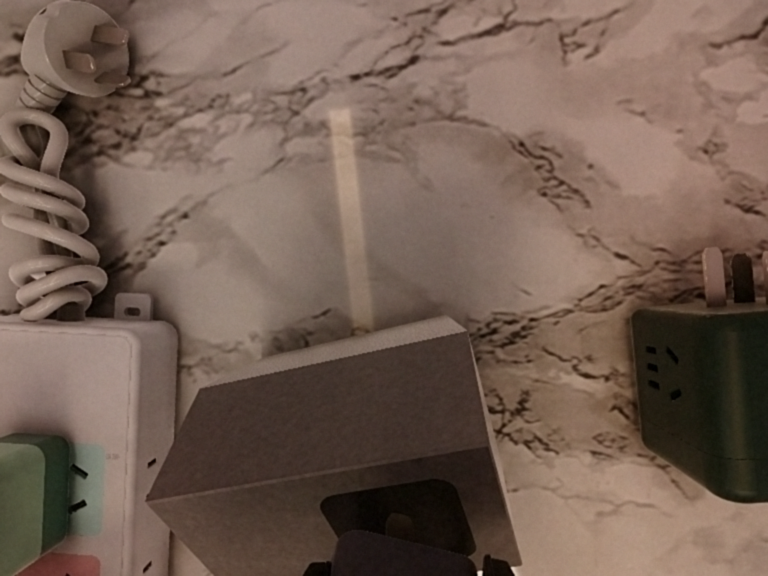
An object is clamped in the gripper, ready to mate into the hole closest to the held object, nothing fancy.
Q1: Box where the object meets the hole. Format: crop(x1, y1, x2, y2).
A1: crop(170, 236, 510, 576)
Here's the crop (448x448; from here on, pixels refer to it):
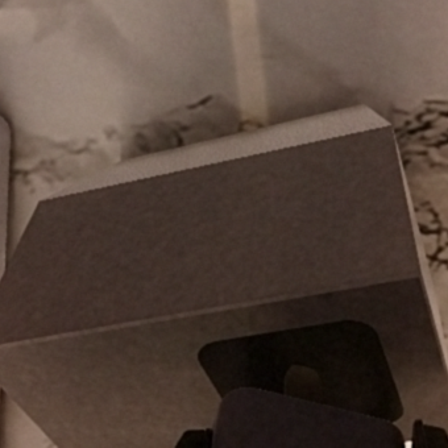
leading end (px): [292, 398]
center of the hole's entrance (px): [304, 385]
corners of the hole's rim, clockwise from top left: [188, 345], [371, 315], [408, 422], [249, 443]
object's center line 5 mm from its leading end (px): [292, 421]
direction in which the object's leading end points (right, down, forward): [0.02, -0.25, 0.97]
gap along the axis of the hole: 5 mm
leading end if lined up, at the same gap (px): [304, 412]
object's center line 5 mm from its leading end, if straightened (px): [292, 428]
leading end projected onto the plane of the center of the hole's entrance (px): [293, 372]
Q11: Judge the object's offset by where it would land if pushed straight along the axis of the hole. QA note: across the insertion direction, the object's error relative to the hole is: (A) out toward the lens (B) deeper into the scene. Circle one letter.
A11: A
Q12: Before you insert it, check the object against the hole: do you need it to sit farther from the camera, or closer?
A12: Farther
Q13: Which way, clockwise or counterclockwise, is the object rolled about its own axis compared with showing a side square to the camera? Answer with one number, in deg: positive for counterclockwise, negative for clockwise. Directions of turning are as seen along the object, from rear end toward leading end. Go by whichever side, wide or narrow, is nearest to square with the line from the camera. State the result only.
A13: -16
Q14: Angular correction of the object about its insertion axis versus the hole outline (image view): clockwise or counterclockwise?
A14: counterclockwise
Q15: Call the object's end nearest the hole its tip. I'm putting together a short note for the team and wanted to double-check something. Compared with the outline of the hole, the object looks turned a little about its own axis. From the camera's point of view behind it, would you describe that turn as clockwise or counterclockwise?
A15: Clockwise
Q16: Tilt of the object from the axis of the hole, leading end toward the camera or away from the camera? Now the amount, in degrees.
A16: 18° away
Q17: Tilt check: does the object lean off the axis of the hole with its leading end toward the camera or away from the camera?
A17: away
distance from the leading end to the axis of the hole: 5 mm
